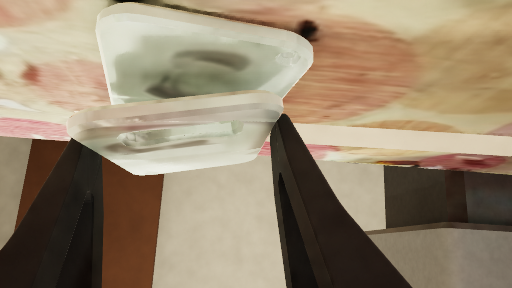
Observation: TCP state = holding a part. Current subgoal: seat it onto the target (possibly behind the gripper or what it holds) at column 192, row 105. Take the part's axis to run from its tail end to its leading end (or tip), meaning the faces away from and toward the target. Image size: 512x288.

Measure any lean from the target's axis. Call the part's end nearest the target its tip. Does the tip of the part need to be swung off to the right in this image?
Yes.

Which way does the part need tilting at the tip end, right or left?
Right

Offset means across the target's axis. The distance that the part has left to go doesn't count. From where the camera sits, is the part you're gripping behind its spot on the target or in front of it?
Behind

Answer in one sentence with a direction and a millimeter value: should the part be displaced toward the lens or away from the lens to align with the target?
It should be displaced 6.2 mm toward the lens.

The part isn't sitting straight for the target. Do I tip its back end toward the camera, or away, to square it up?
Toward
